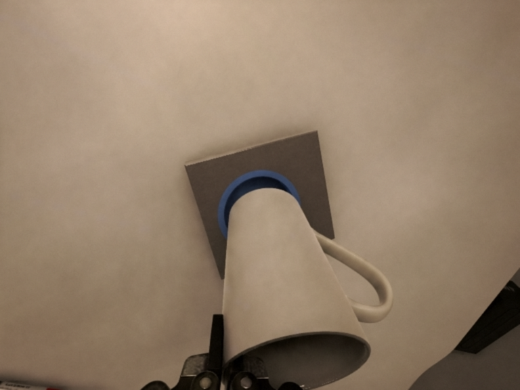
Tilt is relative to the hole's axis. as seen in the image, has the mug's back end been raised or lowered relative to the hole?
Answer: it's been lowered.
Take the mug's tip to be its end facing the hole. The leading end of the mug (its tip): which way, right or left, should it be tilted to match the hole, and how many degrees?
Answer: Left, 7°
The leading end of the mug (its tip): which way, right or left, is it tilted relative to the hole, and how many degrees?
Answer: Right, 7°
